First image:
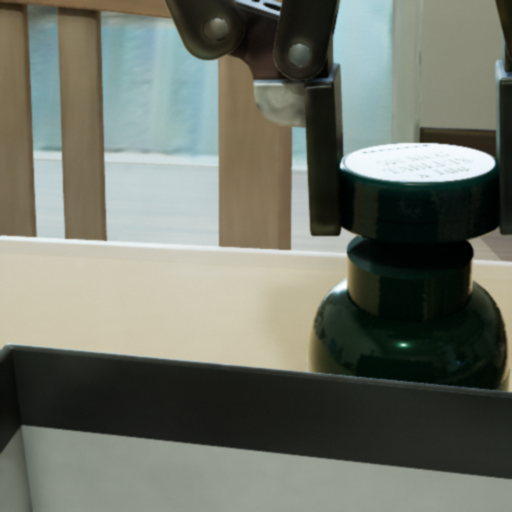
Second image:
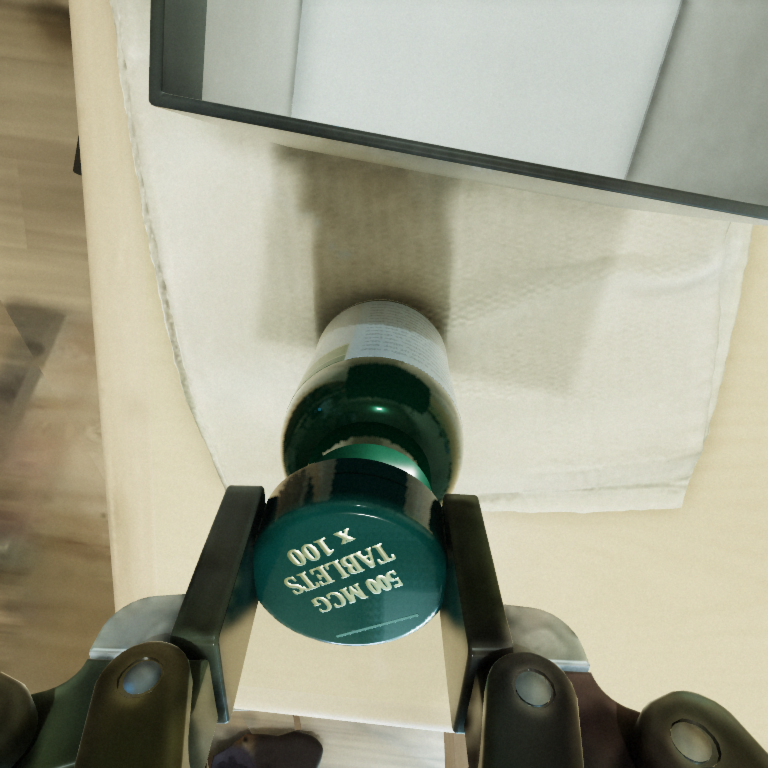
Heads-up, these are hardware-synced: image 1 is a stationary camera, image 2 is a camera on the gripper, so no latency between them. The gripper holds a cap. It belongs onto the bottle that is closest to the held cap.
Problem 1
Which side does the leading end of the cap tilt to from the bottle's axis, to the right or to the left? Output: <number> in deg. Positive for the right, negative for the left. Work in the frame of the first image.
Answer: 0
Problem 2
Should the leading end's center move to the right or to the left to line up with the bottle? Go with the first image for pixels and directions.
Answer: Left
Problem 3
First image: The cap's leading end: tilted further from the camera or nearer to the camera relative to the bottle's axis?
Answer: Nearer
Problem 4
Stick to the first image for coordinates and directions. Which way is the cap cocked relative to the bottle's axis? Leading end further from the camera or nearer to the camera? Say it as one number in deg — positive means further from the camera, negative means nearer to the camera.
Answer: -7
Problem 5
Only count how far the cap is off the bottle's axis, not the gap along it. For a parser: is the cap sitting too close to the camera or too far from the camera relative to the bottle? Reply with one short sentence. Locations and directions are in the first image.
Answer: It is too far from the camera.
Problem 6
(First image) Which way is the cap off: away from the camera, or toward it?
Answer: away
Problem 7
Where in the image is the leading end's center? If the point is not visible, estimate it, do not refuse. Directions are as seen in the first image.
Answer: x=418, y=219
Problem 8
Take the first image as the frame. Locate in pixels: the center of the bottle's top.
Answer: x=409, y=250
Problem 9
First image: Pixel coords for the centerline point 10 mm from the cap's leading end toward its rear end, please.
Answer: x=419, y=179
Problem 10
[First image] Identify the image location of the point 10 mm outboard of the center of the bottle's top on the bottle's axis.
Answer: x=410, y=212
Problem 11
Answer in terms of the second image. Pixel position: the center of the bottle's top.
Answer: x=366, y=503
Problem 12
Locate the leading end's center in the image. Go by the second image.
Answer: x=354, y=531
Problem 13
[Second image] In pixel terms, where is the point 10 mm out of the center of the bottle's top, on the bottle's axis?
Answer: x=363, y=530
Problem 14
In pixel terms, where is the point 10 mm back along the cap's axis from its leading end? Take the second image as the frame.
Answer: x=350, y=567
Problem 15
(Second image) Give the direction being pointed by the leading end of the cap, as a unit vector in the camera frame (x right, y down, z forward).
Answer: [0.03, -0.48, 0.88]
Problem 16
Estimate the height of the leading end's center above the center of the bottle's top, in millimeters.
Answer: 7
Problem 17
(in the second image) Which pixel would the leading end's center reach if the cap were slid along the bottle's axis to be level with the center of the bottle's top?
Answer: x=357, y=511
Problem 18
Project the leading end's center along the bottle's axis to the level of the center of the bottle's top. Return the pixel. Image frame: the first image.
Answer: x=417, y=246
